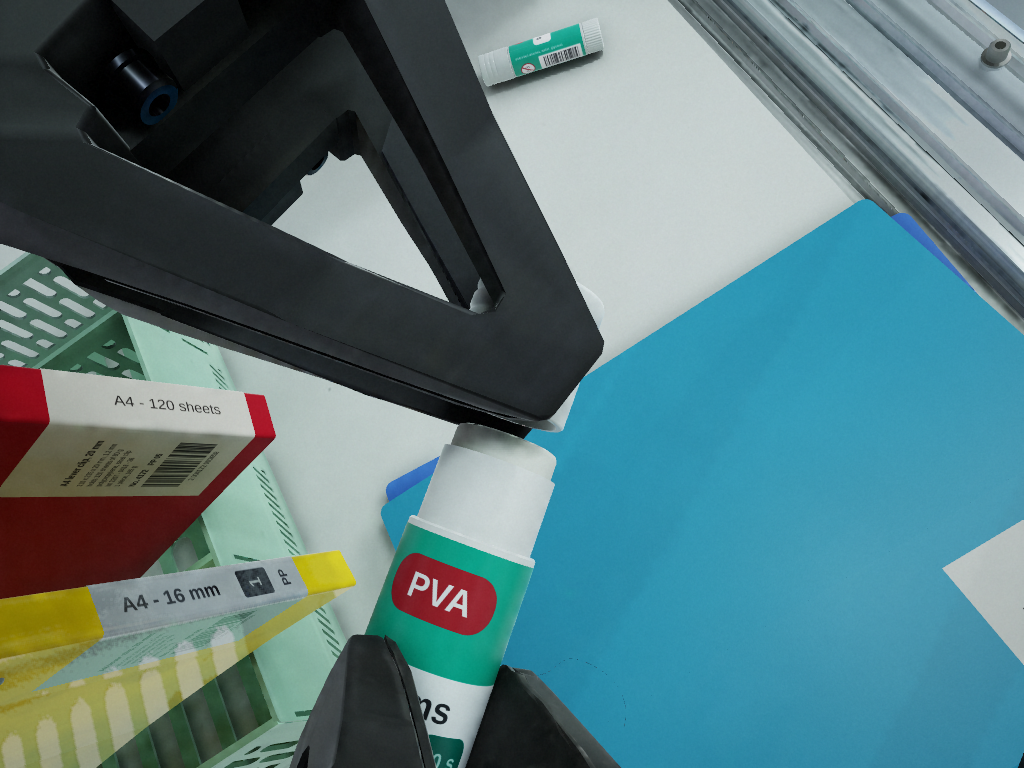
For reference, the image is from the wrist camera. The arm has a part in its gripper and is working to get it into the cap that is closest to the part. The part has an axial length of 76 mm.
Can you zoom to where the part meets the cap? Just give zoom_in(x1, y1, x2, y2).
zoom_in(320, 370, 710, 760)
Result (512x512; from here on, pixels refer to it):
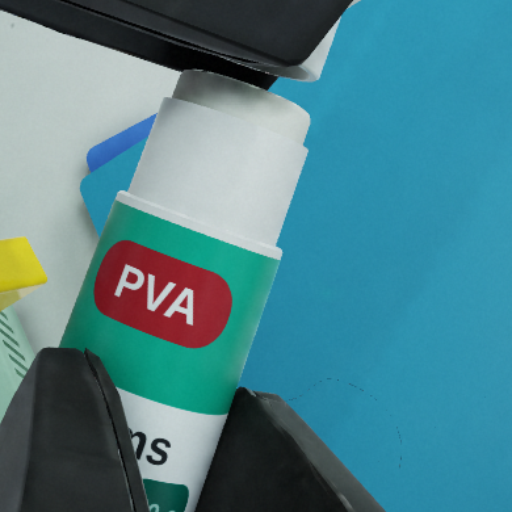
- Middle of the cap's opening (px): (236, 50)
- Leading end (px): (247, 91)
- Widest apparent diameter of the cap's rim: 157 px
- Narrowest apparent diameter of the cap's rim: 24 px
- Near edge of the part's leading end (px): (251, 83)
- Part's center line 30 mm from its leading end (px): (153, 352)
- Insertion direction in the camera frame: [0.34, -0.92, 0.18]
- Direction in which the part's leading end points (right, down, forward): [0.34, -0.92, 0.19]
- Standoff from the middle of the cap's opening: 3.9 mm
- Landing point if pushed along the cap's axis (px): (259, 59)
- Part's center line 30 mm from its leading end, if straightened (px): (151, 351)
